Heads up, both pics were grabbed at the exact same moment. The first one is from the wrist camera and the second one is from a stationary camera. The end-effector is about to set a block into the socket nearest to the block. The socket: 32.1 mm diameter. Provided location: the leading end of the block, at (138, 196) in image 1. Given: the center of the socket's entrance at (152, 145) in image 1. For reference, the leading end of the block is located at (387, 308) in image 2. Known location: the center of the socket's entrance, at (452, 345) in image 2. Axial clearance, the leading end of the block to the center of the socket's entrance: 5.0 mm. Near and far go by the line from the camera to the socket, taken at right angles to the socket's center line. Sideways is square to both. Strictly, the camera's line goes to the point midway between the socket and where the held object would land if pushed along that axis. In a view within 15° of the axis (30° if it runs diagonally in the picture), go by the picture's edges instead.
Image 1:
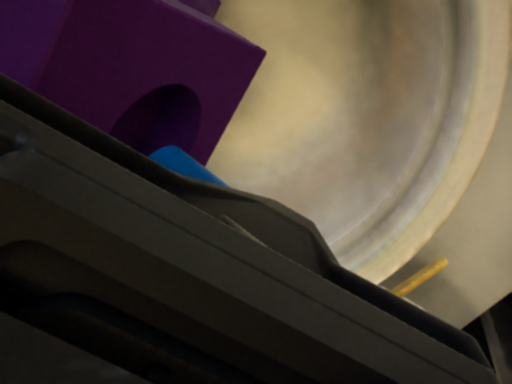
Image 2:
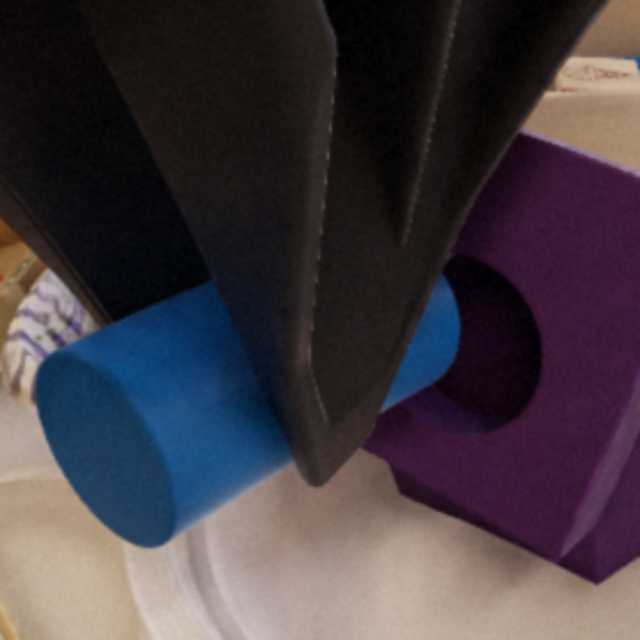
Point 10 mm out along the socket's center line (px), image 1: (182, 167)
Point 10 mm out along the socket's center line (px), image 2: (424, 354)
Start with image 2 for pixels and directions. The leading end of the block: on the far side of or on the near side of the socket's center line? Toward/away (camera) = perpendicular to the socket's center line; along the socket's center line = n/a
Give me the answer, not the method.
Far side
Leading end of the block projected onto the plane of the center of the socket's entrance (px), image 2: (402, 305)
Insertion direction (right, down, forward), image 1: [-0.74, -0.55, 0.38]
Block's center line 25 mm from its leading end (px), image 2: (283, 356)
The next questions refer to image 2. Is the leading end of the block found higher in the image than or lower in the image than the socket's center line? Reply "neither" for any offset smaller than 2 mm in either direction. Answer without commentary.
Higher
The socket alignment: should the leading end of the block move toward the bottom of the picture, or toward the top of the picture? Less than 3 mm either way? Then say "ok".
Down
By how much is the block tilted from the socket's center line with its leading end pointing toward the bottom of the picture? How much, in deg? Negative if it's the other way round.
-7
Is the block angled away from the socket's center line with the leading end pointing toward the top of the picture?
Yes
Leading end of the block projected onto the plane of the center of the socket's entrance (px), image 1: (123, 184)
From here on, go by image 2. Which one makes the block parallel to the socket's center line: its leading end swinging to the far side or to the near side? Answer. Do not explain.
Far side
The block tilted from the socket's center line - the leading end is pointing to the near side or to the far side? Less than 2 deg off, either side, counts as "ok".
Near side
